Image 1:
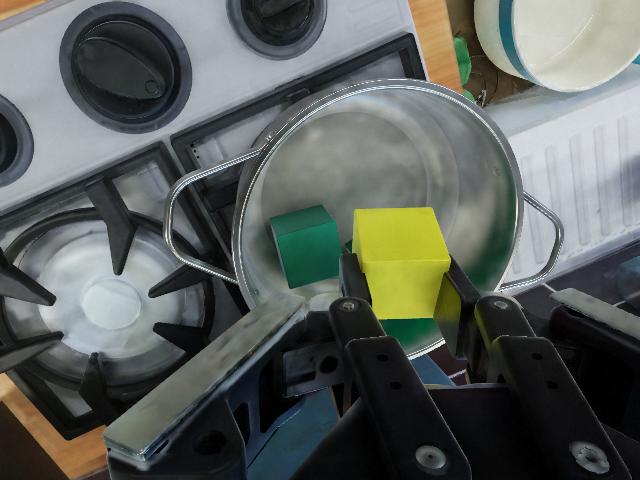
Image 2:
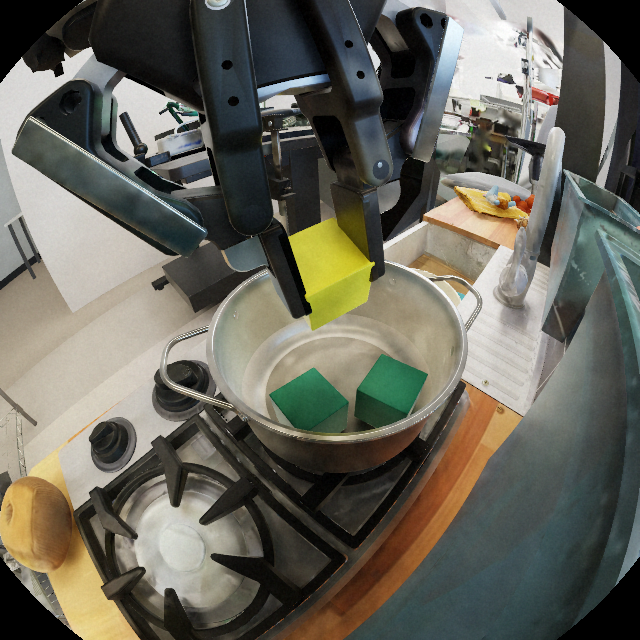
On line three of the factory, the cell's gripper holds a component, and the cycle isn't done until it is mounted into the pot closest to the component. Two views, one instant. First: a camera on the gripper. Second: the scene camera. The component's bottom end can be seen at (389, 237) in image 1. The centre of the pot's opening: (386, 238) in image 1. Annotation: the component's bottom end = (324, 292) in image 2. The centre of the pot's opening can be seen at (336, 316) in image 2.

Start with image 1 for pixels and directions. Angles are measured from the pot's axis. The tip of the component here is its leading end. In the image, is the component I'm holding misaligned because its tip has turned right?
Yes

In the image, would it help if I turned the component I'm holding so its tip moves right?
No

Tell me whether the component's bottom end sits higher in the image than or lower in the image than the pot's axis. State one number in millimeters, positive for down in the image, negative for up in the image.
-5.6

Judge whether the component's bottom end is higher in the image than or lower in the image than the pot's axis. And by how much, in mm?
higher, 5.6 mm

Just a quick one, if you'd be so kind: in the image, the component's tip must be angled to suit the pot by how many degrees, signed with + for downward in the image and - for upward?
+19°

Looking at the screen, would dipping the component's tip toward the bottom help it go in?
Yes

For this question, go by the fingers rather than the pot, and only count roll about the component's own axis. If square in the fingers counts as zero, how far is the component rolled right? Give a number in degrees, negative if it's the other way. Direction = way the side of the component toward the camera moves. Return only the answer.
-1
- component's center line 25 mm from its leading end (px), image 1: (400, 283)
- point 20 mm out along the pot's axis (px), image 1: (404, 257)
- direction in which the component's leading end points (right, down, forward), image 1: [-0.03, -0.65, 0.76]
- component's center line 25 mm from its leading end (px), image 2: (322, 258)
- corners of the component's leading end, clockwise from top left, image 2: (282, 284), (334, 258), (367, 301), (312, 332)
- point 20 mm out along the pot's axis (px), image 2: (336, 283)
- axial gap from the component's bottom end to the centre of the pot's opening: 12.4 mm
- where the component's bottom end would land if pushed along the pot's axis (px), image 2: (325, 312)
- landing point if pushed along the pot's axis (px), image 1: (379, 226)
